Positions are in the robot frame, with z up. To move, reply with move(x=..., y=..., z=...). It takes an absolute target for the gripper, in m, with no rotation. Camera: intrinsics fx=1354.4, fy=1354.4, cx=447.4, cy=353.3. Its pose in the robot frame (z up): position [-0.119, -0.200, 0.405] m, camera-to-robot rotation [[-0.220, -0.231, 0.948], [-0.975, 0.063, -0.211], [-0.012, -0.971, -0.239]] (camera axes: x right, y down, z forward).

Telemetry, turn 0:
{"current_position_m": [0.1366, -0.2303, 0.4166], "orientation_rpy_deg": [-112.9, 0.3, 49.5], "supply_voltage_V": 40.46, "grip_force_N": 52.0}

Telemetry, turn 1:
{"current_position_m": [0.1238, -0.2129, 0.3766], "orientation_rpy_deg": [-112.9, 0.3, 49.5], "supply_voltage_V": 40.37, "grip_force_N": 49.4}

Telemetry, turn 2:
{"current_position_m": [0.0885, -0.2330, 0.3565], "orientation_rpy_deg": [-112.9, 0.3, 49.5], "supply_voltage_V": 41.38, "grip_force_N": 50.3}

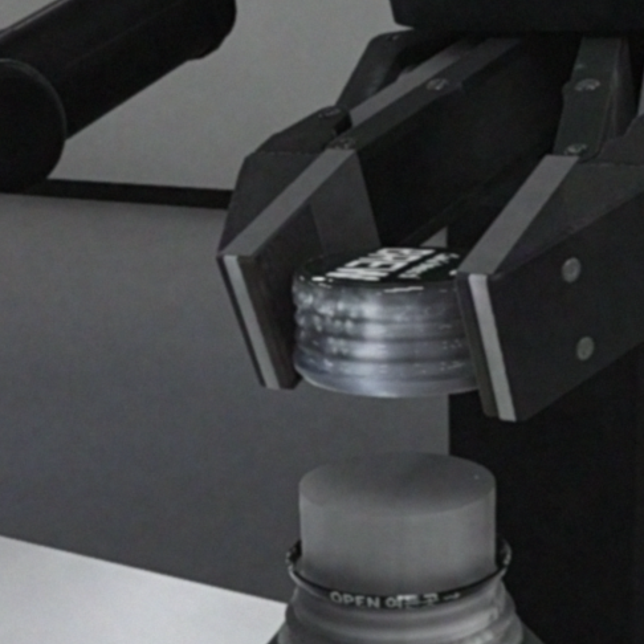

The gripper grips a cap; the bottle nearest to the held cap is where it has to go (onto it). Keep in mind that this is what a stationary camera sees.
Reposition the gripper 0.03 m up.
move(x=0.0885, y=-0.2330, z=0.3865)
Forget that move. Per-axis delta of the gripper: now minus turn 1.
[-0.0353, -0.0201, -0.0201]
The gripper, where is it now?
[0.0885, -0.2330, 0.3565]
